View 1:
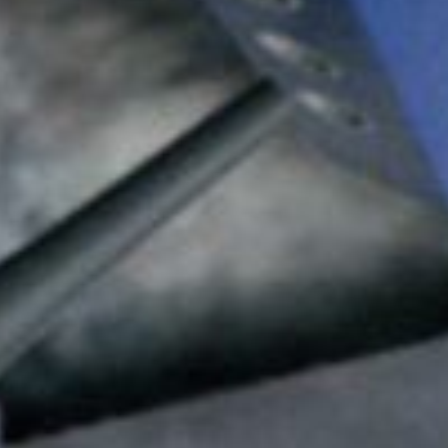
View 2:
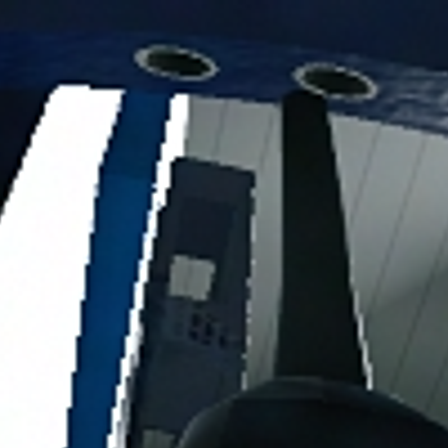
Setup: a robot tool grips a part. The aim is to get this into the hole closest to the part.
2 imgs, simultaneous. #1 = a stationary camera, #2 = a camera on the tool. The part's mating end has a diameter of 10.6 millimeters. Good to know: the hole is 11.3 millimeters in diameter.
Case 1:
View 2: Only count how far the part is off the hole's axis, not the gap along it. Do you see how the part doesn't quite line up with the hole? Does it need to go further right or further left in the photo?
It needs to go further right.
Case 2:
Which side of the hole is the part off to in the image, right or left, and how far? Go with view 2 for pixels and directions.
Left, 4.3 mm
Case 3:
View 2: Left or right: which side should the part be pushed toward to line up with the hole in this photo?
right
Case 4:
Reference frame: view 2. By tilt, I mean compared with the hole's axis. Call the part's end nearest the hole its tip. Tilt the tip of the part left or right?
Right
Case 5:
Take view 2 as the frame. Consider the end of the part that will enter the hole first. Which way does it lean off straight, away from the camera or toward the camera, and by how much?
Away from the camera, 20°
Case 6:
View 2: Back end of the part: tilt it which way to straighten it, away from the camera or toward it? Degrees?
Away from the camera, 20°
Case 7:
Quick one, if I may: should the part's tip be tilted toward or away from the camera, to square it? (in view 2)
Toward
